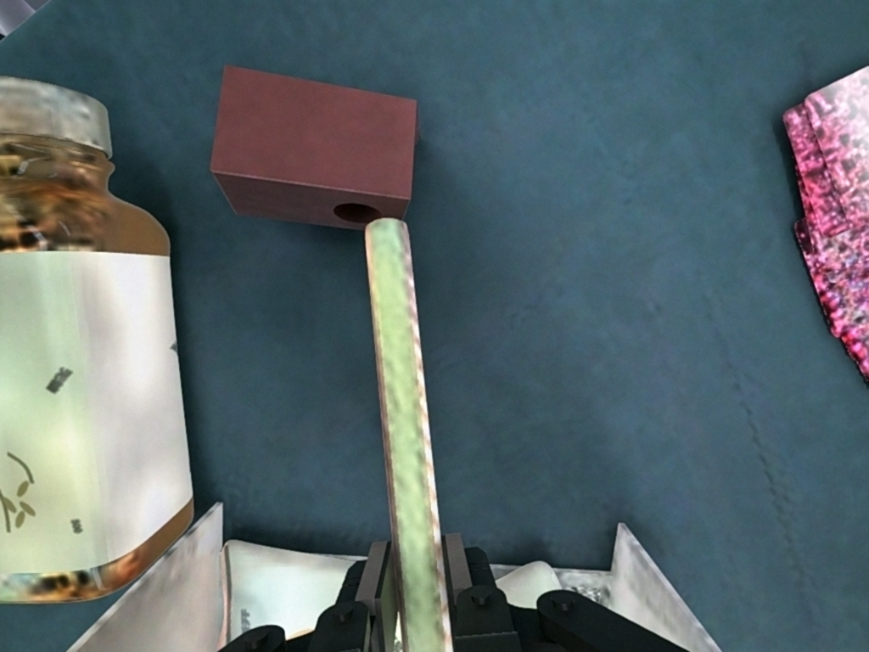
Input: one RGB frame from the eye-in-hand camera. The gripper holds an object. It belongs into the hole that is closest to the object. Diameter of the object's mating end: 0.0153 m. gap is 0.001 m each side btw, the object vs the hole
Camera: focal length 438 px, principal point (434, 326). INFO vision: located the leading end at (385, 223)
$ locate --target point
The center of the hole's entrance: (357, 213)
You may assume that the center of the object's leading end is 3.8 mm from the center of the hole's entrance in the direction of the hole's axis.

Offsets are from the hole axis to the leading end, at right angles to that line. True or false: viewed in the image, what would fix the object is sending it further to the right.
False
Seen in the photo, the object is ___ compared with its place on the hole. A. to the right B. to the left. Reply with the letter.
A
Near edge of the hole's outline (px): (357, 203)
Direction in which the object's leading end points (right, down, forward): [-0.11, -0.99, 0.10]
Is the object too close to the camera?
Yes.
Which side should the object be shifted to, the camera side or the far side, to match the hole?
The far side, 3.0 mm.
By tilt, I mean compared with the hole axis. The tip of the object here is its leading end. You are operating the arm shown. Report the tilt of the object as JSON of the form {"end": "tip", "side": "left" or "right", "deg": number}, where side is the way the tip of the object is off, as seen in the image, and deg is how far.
{"end": "tip", "side": "left", "deg": 9}
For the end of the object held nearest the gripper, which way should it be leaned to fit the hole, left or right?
left
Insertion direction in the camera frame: [0.05, -0.99, 0.16]
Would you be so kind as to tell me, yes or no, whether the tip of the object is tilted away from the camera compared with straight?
No
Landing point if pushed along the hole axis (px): (386, 213)
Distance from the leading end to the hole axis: 10.6 mm
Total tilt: 9°
